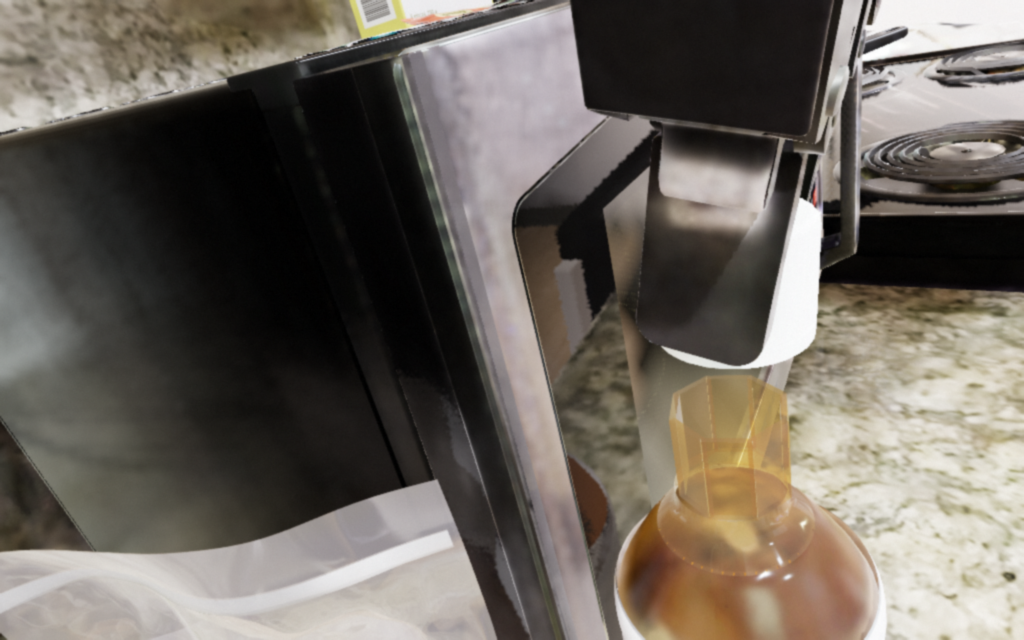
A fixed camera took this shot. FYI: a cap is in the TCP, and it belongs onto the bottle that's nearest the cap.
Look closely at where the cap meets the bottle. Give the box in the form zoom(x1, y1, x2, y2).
zoom(620, 260, 850, 490)
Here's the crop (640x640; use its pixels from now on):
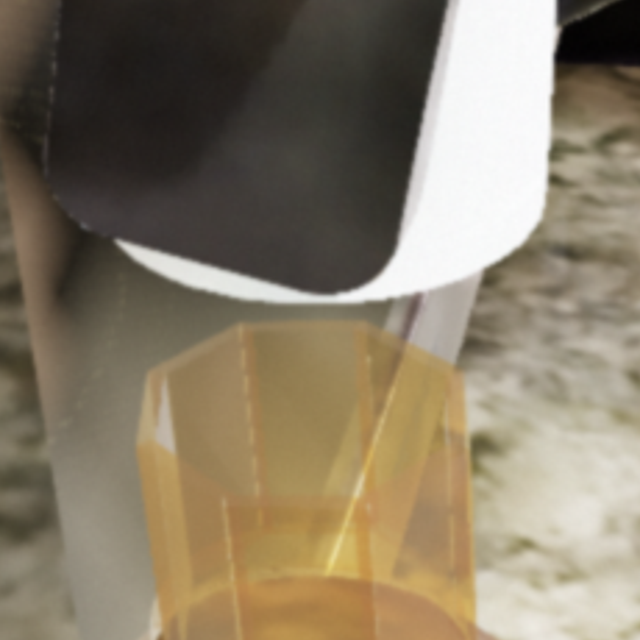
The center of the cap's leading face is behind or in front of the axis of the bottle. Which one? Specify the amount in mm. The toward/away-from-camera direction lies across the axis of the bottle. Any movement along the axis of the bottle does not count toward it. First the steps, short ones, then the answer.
Leading end at [313, 193], bottle at [297, 407]
Gap along the axis ≈ 18.6 mm
Pushed straight on, it lands at [330, 397]
Its miss has a component of 8.7 px away from the viewer
Scale that way ≈ 7.71 px/mm
Offset = 8.7 / 7.71 = 1.1 mm
Final answer: Behind, 1.1 mm
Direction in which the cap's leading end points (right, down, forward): [0.21, 0.87, 0.44]
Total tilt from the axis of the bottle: 1°
